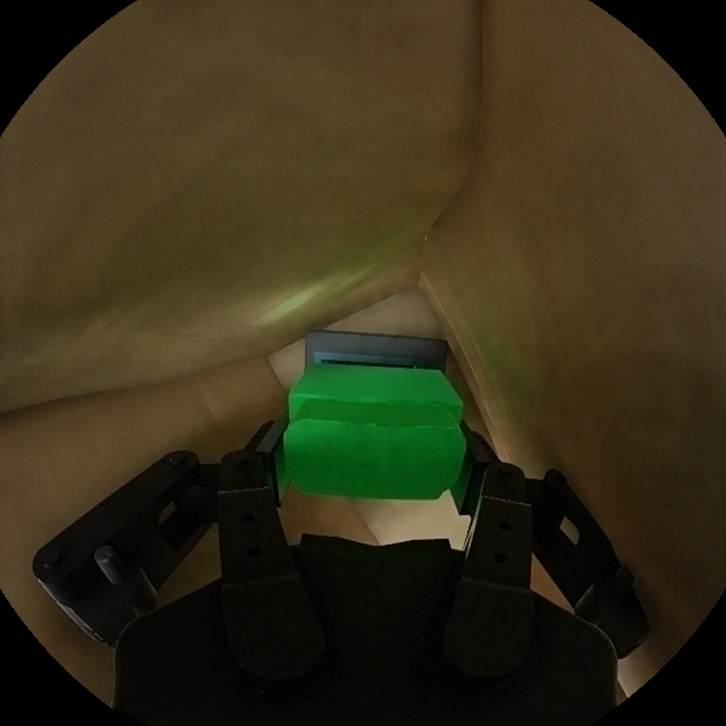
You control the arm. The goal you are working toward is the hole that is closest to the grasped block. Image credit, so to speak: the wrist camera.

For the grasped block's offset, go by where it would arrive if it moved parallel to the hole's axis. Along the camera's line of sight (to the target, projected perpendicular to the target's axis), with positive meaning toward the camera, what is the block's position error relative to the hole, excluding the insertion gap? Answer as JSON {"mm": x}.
{"mm": 7.7}

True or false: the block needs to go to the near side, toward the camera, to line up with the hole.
False

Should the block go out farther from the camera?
Yes

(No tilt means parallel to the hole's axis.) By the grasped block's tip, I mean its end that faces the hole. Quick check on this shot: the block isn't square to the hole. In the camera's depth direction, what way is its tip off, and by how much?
Toward the camera, 7°

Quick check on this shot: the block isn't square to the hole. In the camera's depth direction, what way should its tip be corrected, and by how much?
Away from the camera, 7°

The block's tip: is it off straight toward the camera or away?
Toward, by 7°.

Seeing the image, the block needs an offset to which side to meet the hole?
The left

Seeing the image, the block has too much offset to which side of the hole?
The right

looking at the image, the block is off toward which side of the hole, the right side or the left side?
the right side

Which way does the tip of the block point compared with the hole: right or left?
Left

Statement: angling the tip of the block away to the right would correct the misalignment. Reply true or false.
true
